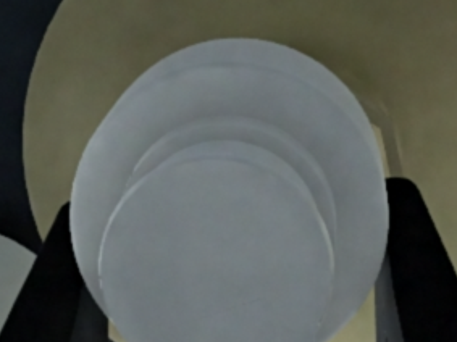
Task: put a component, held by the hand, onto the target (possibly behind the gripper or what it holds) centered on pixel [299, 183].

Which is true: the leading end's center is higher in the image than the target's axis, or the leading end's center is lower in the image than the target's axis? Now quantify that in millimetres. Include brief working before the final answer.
Leading end at [238, 181], target at [299, 183]
Gap along the axis ≈ 9.8 mm
Pushed straight on, it lands at [239, 168]
Its miss has a component of 15.5 px up in the image
Scale that way ≈ 9.08 px/mm
Offset = 15.5 / 9.08 = 1.7 mm
So: 1.7 mm higher
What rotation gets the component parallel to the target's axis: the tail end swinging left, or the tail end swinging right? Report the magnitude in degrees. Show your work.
Leading end at [238, 181]
30 mm back along its center line: [222, 245]
If it were straight, that would be at [232, 233]
The difference has a component of 10.3 px left
At about 12.1 px/mm, that's 10.3 / 12.1 = 0.9 mm
Its tail end leans asin(0.9 / 30) = 2° that way, so its leading end points right
So: 2° right
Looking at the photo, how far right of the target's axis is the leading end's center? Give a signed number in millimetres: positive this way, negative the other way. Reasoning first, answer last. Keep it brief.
Leading end at [238, 181], target at [299, 183]
Gap along the axis ≈ 9.8 mm
Pushed straight on, it lands at [239, 168]
Its miss has a component of 59.3 px left
Scale that way ≈ 9.18 px/mm
Offset = 59.3 / 9.18 = 6.5 mm
So: -6.5
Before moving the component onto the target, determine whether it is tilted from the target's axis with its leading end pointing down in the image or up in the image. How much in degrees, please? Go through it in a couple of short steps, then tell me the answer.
Leading end at [238, 181]
30 mm back along its center line: [222, 245]
If it were straight, that would be at [232, 233]
The difference has a component of 12.6 px down in the image
At about 11.93 px/mm, that's 12.6 / 11.93 = 1.1 mm
Its tail end leans asin(1.1 / 30) = 2° that way, so its leading end points up in the image
So: 2° up
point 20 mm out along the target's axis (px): [304, 214]
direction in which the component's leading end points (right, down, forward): [0.04, -0.14, 0.99]
